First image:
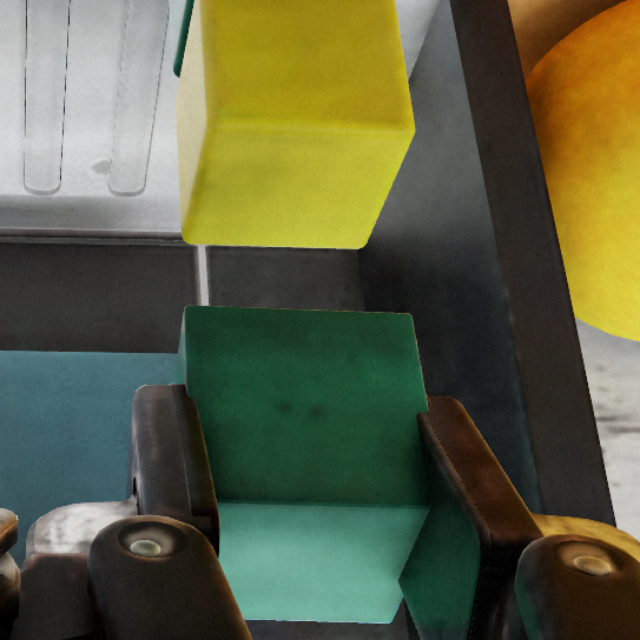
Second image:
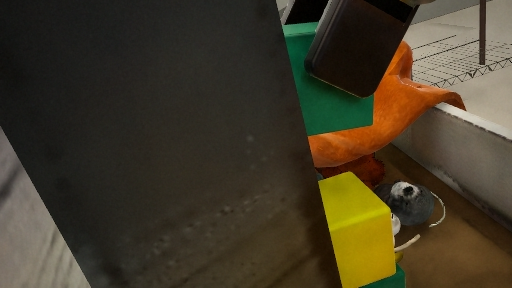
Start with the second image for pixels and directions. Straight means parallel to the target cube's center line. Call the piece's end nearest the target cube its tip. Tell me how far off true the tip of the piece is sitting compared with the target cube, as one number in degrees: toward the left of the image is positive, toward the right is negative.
8°

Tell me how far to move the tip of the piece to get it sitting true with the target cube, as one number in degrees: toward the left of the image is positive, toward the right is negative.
-8°

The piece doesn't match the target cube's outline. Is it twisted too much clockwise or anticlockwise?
anticlockwise

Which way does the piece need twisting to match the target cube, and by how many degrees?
Clockwise, 2°

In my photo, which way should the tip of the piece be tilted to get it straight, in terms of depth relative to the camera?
Away from the camera

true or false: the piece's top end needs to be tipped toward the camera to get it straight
true

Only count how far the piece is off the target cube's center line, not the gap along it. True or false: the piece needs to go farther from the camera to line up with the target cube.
False

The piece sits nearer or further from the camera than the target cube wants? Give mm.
Further, 3.4 mm.

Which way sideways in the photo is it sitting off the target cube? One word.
left

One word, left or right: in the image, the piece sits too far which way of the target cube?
left

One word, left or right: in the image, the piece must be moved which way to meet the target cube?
right
